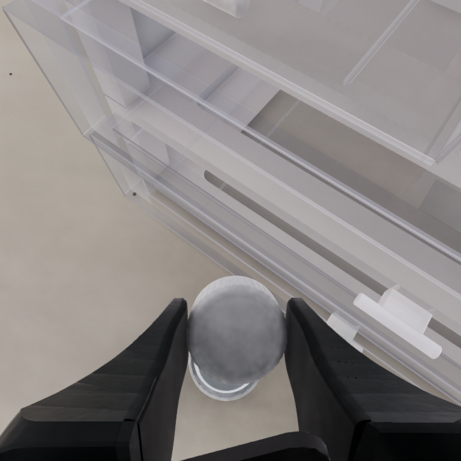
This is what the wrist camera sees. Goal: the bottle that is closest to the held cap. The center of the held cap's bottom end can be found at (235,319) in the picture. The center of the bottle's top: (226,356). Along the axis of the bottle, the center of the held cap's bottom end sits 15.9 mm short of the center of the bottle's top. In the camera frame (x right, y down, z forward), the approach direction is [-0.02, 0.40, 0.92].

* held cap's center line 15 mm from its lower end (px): (236,333)
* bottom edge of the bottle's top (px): (226,396)
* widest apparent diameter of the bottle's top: 77 px
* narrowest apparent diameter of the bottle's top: 72 px
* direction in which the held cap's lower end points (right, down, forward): [-0.02, -0.06, 1.00]
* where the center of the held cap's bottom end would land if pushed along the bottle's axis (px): (234,324)
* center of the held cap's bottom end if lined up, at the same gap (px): (226,354)

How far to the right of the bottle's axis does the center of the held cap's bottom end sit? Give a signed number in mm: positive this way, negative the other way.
3

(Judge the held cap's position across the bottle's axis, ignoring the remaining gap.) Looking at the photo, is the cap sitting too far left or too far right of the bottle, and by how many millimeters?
Too far right, 3 mm

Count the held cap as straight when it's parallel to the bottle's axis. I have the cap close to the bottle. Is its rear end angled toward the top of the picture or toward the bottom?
Bottom

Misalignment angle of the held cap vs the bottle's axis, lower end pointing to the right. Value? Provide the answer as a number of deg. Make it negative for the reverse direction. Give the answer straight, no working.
0

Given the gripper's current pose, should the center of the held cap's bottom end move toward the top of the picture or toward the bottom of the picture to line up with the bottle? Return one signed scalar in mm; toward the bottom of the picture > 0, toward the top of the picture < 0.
13
